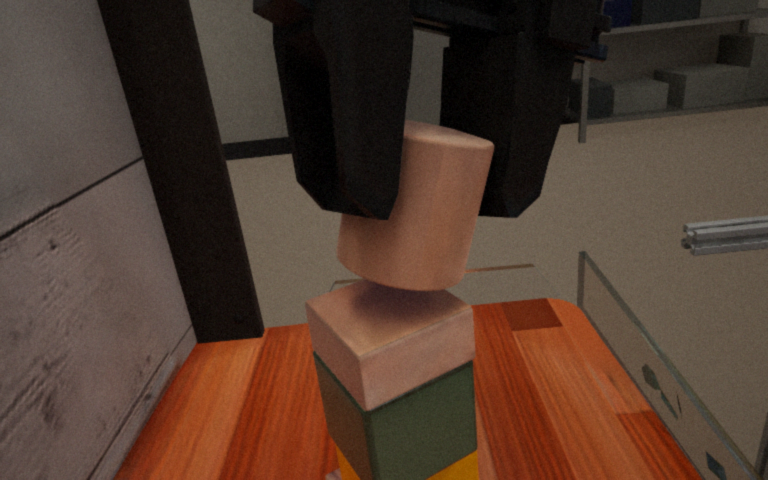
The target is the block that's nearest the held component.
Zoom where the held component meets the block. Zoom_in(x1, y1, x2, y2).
zoom_in(230, 80, 560, 410)
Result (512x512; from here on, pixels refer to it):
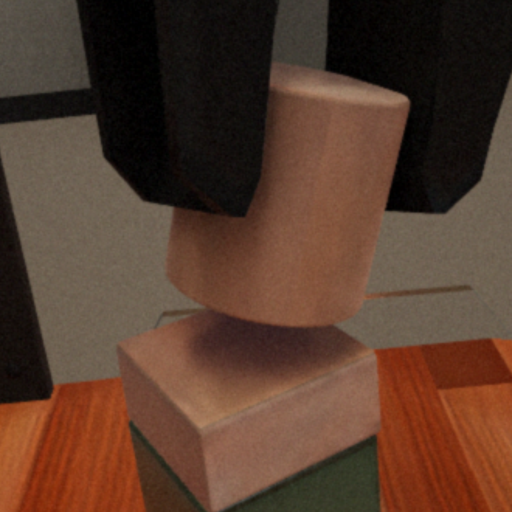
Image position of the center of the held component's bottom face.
(263, 284)
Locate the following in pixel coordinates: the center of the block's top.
(240, 345)
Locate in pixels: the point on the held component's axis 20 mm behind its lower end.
(289, 150)
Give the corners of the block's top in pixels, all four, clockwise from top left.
(111, 340), (271, 283), (380, 350), (197, 429)
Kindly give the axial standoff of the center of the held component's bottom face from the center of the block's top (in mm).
10.0
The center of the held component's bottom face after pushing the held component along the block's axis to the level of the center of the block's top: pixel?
(269, 343)
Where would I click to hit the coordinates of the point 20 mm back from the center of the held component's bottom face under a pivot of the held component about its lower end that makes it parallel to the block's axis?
(249, 152)
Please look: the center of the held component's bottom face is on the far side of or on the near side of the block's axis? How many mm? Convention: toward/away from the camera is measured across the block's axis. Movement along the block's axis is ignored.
0.4 mm to the near side
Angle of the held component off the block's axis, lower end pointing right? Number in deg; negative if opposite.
-16
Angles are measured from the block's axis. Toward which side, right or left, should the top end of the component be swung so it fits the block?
left
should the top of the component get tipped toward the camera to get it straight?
yes
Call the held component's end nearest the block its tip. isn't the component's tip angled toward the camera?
yes
